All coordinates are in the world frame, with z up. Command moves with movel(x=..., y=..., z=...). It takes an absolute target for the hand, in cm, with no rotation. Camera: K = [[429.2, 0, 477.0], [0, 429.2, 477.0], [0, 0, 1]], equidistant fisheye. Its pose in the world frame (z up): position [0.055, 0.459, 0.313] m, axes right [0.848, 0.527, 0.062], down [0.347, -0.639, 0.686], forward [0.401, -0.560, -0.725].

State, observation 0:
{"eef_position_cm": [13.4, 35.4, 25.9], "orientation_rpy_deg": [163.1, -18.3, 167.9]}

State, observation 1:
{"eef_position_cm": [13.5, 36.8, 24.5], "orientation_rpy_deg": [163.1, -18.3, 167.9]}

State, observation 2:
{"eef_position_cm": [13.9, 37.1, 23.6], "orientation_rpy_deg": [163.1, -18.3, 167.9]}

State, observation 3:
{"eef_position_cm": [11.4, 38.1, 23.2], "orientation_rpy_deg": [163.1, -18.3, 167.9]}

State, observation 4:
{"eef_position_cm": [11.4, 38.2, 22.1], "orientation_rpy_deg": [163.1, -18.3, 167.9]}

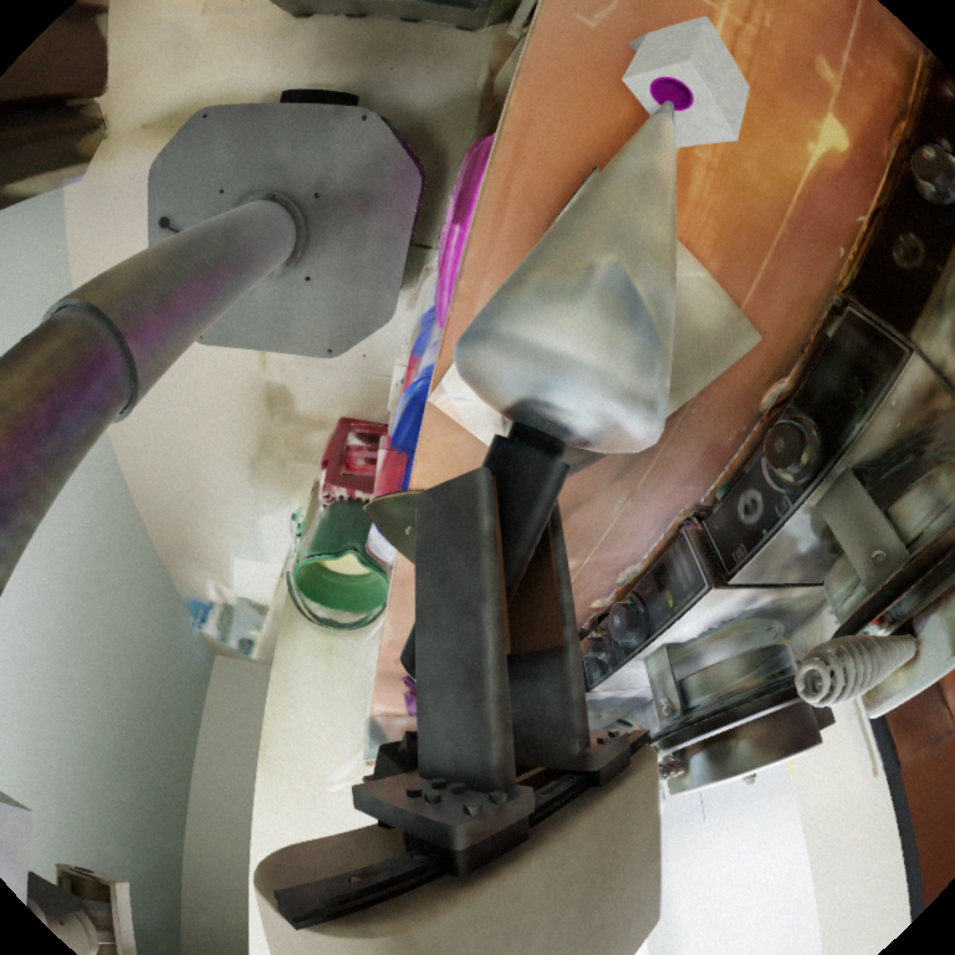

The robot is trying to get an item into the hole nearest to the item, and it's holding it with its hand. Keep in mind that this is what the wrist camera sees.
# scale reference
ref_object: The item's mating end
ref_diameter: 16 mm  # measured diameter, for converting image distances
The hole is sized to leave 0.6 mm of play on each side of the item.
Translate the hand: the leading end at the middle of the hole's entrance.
movel(x=11.4, y=38.8, z=21.5)

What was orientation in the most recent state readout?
[163.1, -18.3, 167.9]

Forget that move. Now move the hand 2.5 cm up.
movel(x=11.4, y=38.2, z=24.6)
